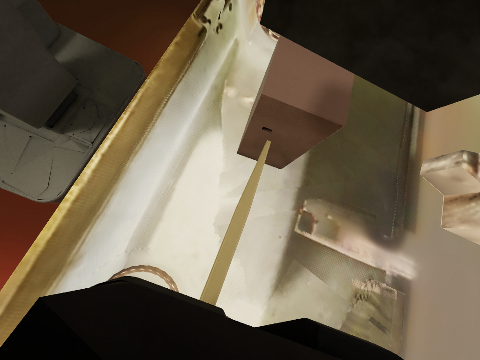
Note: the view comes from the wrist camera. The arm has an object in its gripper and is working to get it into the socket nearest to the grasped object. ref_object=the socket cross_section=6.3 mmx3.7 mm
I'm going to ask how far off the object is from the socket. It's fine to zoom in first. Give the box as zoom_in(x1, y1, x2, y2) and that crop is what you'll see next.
zoom_in(220, 110, 320, 210)
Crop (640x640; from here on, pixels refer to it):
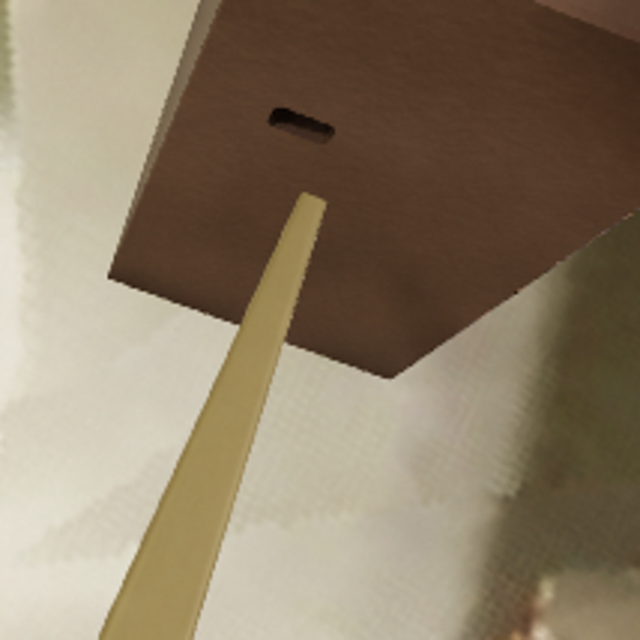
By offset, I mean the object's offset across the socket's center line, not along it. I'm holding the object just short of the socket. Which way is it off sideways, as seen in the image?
Right.
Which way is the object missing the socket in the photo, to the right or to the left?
It's missing it to the right.
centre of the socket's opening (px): (300, 126)
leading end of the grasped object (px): (312, 200)
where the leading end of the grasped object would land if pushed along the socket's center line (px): (337, 114)
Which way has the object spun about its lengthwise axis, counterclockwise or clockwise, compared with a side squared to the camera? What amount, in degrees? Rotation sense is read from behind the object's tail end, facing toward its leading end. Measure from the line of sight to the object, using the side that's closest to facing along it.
clockwise, 8 deg
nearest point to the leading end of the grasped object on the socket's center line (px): (276, 209)
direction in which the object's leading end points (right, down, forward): [0.36, -0.90, 0.26]
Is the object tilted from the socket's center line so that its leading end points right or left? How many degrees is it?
right, 4 deg
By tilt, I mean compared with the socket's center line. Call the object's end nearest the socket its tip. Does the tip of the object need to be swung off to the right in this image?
No.
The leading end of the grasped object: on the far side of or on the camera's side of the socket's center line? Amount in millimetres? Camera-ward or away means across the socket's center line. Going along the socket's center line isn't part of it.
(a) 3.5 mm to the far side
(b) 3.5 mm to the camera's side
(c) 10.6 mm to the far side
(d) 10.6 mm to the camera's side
b
